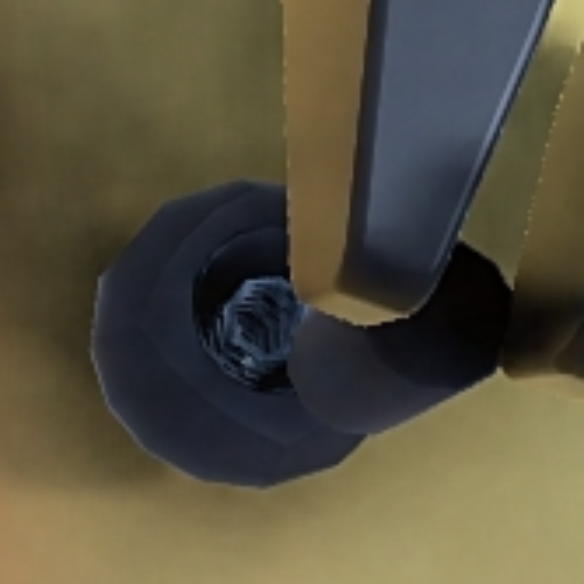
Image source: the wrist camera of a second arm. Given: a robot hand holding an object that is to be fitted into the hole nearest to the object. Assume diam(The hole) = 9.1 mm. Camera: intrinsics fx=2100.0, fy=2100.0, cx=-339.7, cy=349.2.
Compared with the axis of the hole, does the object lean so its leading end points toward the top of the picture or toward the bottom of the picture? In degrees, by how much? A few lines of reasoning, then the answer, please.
Leading end at (355, 366)
10 mm back along its center line: (421, 323)
If it were straight, that would be at (419, 329)
The difference has a component of 6.6 px toward the top of the picture
At about 20.08 px/mm, that's 6.6 / 20.08 = 0.3 mm
Its rear end leans asin(0.3 / 10) = 2° that way, so its leading end points toward the bottom of the picture
=> down, 2 degrees
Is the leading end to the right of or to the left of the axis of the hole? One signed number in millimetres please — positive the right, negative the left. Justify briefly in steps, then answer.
Leading end at (355, 366), hole at (280, 308)
Gap along the axis ≈ 2.6 mm
Pushed straight in, it lands at (341, 375)
Its miss has a component of 56.5 px to the right
Scale that way ≈ 18.26 px/mm
Offset = 56.5 / 18.26 = 3.1 mm
=> 3.1
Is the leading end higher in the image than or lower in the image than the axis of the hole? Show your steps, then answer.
Leading end at (355, 366), hole at (280, 308)
Gap along the axis ≈ 2.6 mm
Pushed straight in, it lands at (341, 375)
Its miss has a component of 67.0 px toward the bottom of the picture
Scale that way ≈ 17.89 px/mm
Offset = 67.0 / 17.89 = 3.7 mm
=> lower
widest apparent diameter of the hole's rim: 168 px
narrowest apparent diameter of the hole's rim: 158 px
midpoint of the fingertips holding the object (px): (465, 353)
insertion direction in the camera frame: [0.01, 0.19, 0.98]
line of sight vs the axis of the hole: 20 degrees
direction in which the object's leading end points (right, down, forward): [0.00, 0.22, 0.98]
